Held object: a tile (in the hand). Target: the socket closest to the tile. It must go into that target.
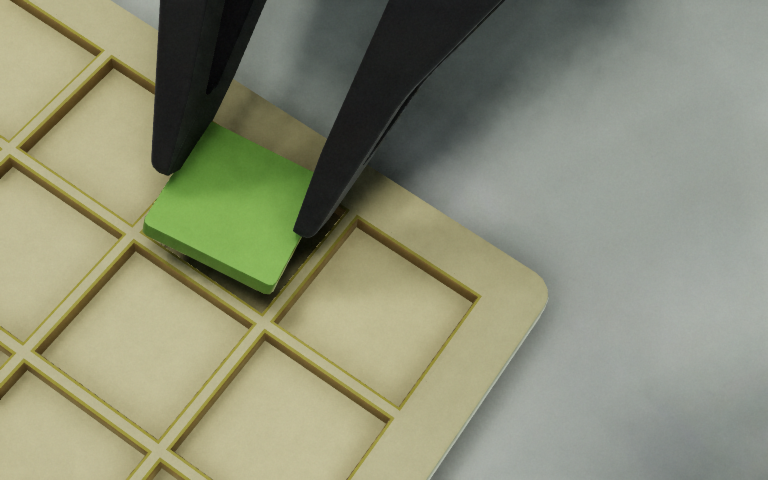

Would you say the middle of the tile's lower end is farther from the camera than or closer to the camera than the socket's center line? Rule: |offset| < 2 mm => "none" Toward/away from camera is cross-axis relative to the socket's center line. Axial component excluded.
none

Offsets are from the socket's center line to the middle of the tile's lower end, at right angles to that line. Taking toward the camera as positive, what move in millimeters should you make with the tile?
-1.2 mm

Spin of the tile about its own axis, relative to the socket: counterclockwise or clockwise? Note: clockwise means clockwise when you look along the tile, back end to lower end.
counterclockwise

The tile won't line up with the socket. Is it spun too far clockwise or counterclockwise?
It's spun 12° too far counterclockwise.

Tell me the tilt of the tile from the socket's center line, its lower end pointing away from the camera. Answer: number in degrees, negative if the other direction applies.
-1

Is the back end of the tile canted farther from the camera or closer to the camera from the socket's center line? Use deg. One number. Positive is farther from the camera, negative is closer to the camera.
+1

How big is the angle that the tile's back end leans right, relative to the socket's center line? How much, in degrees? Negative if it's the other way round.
+9

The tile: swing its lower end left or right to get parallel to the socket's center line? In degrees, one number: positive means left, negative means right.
-9

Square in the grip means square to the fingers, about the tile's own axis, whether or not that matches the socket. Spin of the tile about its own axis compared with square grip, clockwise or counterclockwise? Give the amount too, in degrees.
counterclockwise, 1°

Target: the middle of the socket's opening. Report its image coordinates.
(246, 221)

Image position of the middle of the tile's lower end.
(236, 211)

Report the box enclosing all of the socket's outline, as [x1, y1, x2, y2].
[143, 136, 345, 313]

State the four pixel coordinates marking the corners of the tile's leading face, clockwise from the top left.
(204, 129), (326, 190), (269, 297), (139, 233)

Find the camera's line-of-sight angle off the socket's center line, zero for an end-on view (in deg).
28°

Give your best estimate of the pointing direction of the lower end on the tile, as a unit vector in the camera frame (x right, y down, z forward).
[-0.26, 0.47, 0.84]

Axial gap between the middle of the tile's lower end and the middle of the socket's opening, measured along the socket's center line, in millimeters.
6.1 mm

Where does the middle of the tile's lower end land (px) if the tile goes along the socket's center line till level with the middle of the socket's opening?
(236, 227)
